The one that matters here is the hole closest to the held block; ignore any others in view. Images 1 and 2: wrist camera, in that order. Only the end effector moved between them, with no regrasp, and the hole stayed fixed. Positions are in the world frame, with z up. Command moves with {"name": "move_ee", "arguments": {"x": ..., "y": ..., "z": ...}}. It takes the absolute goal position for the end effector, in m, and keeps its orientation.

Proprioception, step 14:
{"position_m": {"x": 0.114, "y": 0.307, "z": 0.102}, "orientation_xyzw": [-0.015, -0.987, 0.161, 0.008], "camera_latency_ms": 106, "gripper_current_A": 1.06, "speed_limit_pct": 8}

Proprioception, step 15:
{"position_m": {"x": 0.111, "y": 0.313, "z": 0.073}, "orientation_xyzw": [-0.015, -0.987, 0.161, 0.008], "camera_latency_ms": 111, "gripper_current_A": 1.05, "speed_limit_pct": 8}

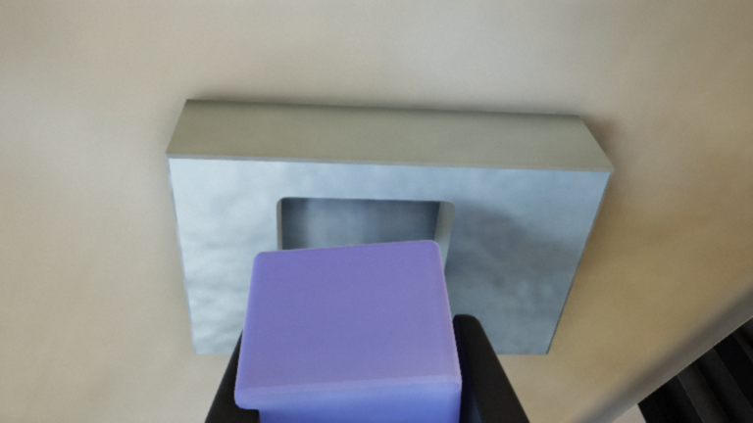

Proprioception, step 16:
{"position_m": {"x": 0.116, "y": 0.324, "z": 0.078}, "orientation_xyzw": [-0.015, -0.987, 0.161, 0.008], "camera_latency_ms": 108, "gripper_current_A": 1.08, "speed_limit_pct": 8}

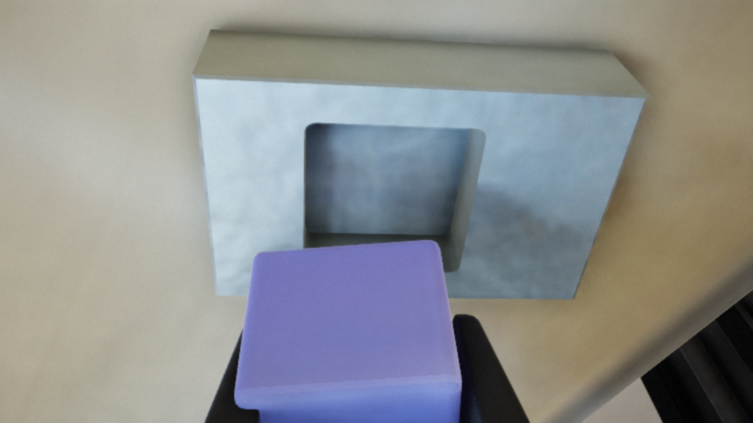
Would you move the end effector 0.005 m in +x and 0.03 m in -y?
{"name": "move_ee", "arguments": {"x": 0.121, "y": 0.294, "z": 0.078}}
